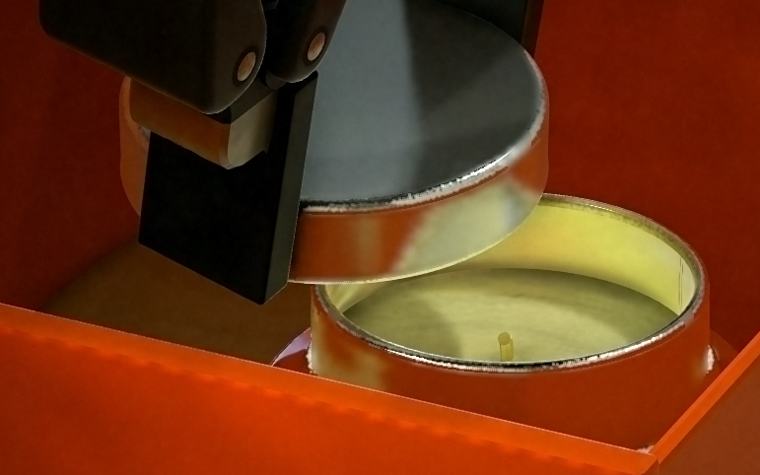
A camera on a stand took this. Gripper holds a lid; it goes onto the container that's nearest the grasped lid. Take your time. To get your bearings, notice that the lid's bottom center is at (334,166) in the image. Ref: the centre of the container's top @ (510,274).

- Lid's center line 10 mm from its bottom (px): (334,109)
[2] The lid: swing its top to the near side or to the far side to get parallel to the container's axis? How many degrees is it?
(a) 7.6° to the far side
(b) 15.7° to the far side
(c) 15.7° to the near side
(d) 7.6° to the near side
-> a
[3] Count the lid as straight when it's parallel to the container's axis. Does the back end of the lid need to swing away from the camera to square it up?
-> Yes
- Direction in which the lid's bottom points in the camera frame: [-0.02, 0.83, 0.56]
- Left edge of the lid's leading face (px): (120,165)
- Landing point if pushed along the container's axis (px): (336,232)
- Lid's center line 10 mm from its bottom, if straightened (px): (333,105)
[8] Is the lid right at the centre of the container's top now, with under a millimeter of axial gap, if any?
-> No
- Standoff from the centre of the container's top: 10.8 mm
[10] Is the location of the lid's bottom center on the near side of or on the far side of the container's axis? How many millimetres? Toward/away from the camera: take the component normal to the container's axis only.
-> Far side, 14.4 mm
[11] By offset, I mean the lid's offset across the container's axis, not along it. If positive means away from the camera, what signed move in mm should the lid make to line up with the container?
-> -14.4 mm
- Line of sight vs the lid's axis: 57.6°
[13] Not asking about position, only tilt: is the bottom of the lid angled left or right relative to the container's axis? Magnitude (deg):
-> Left, 0.7°
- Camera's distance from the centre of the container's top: 54.8 cm
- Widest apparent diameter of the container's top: 398 px
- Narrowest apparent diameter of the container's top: 178 px
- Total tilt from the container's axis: 7.6°
